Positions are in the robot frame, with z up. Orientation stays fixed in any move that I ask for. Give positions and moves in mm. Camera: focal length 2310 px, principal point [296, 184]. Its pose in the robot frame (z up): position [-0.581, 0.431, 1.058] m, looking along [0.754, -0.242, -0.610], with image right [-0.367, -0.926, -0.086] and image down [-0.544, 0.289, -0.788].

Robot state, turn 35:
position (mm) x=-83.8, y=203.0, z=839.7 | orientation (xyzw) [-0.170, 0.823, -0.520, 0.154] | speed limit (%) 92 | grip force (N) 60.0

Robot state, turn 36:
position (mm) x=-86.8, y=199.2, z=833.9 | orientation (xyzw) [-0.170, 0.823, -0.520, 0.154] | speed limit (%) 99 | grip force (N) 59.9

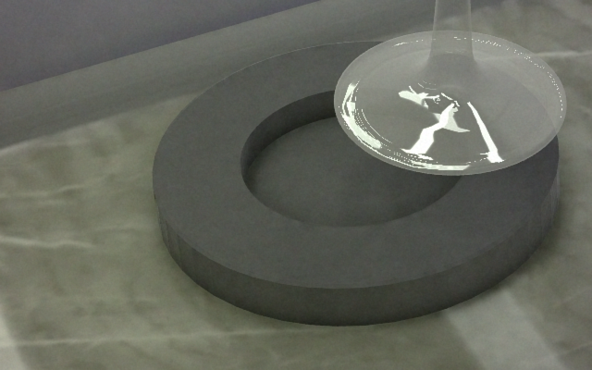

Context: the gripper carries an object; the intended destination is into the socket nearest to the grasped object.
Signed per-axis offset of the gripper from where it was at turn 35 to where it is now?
x=-3.0, y=-3.8, z=-5.8

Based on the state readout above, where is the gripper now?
x=-86.8, y=199.2, z=833.9
